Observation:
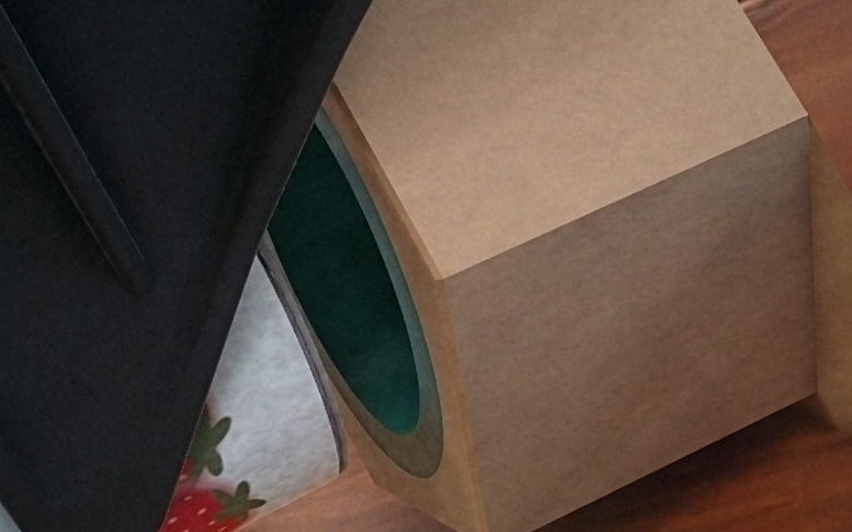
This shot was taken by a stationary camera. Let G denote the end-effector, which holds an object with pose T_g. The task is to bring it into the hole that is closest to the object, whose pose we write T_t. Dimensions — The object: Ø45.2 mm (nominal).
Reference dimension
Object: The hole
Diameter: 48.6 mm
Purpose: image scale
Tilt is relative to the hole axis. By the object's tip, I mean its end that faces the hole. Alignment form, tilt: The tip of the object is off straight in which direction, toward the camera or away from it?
The tip is off straight by 2° toward the camera.

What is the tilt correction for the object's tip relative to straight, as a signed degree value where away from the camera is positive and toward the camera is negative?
+2°

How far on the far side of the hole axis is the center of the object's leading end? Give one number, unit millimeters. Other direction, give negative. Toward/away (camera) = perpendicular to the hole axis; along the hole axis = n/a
1.0

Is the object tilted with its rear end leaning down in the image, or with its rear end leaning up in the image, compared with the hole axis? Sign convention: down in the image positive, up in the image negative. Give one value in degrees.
2

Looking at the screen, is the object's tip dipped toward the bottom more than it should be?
No

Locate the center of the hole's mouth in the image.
(322, 247)

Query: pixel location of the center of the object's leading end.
(260, 302)

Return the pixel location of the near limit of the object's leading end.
(290, 290)

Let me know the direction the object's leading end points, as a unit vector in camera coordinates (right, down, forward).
[0.87, -0.43, 0.23]

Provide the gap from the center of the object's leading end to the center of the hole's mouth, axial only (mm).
9.2

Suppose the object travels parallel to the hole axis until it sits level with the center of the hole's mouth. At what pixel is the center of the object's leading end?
(330, 271)
